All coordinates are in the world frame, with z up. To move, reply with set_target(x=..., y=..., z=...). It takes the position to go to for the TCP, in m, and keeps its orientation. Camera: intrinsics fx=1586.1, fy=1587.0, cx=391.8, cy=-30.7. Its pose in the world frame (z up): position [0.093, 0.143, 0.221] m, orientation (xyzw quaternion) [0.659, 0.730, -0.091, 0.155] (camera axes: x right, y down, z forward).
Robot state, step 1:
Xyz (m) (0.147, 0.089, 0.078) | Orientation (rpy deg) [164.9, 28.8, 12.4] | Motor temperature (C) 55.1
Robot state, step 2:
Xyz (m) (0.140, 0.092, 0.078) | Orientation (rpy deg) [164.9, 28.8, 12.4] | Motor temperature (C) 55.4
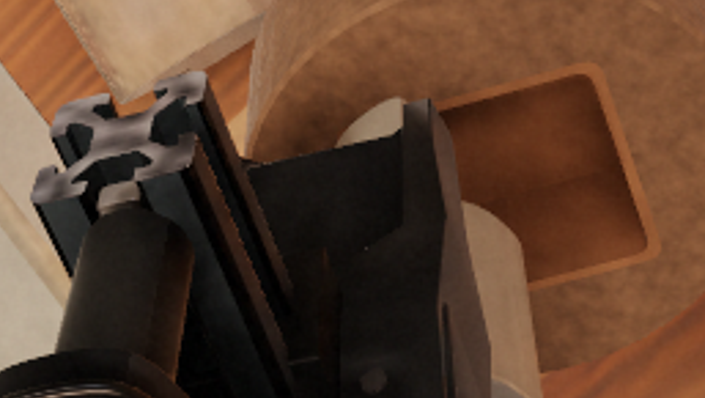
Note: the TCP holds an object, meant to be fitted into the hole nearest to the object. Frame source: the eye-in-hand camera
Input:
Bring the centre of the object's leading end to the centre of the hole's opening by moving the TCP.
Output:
set_target(x=0.136, y=0.105, z=0.072)
